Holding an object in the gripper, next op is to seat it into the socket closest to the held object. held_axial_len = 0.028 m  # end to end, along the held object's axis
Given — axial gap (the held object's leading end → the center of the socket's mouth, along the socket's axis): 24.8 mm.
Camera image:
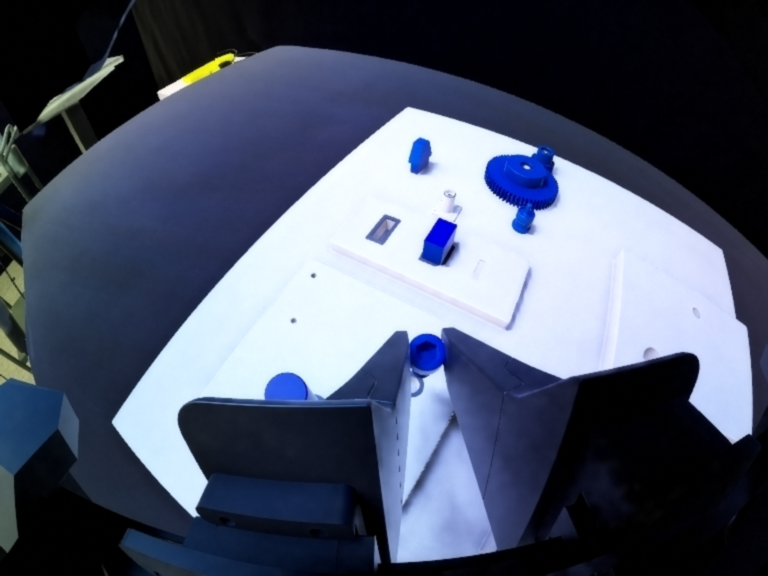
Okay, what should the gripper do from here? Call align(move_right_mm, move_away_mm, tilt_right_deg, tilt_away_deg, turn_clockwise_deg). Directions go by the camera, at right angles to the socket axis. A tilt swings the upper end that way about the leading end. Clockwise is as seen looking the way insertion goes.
align(-3.1, 0.1, 0, 9, 0)
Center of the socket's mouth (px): [410, 384]
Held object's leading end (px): [421, 368]
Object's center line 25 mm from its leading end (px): [426, 354]
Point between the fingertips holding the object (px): [421, 344]
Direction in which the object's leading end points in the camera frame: [0.05, 0.42, 0.90]
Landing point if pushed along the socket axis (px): [416, 386]
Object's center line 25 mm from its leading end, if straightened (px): [429, 343]
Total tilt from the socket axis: 9°
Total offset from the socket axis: 3.1 mm
